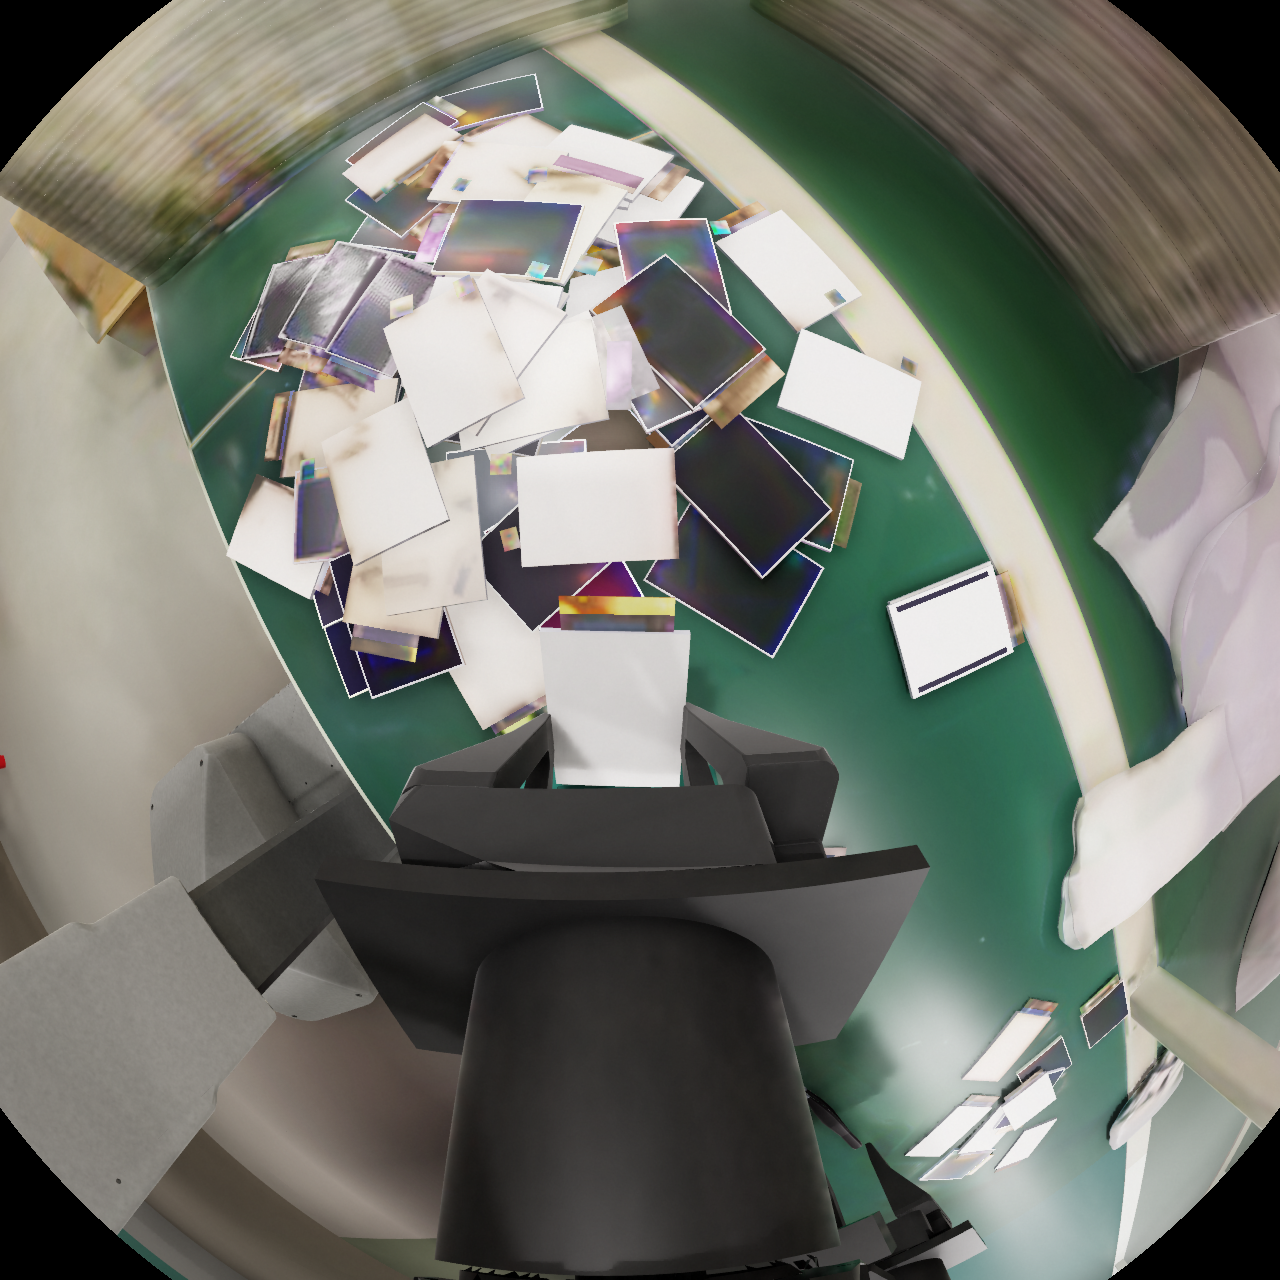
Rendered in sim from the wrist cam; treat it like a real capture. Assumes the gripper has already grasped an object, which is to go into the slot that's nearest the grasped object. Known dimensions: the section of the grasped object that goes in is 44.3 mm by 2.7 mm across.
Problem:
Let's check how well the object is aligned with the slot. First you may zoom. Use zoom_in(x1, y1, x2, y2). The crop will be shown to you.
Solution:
zoom_in(420, 470, 760, 810)
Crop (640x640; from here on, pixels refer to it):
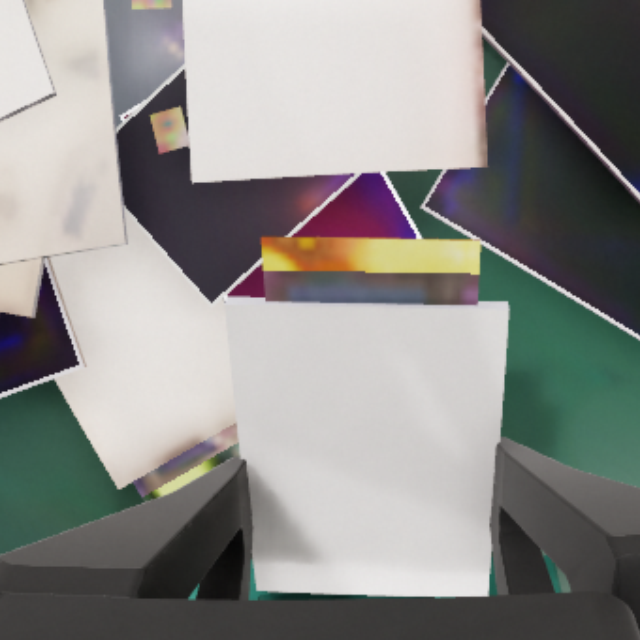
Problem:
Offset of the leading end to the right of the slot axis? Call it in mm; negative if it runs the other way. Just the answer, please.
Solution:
0
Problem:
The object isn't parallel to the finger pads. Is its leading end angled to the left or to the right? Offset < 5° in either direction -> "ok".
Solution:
ok
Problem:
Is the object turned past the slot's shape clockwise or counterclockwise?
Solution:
clockwise
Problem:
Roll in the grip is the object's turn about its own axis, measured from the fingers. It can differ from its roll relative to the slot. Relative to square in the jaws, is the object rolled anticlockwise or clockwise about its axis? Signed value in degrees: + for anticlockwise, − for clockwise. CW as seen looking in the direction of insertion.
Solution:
-4.0
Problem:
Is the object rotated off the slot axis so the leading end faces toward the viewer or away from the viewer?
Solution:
Away
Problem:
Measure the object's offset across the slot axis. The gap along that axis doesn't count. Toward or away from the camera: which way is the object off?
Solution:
Toward the camera
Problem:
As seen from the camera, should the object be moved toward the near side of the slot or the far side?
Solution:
far
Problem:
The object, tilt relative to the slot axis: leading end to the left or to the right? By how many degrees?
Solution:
Left, 0.6°
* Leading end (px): (371, 590)
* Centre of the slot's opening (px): (372, 600)
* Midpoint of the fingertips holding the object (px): (369, 479)
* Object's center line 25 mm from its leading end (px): (370, 492)
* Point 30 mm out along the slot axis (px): (369, 465)
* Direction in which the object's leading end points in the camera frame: [-0.02, 0.86, 0.52]
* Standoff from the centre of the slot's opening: 4 mm
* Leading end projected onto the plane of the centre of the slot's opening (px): (372, 608)
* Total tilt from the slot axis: 11.4°
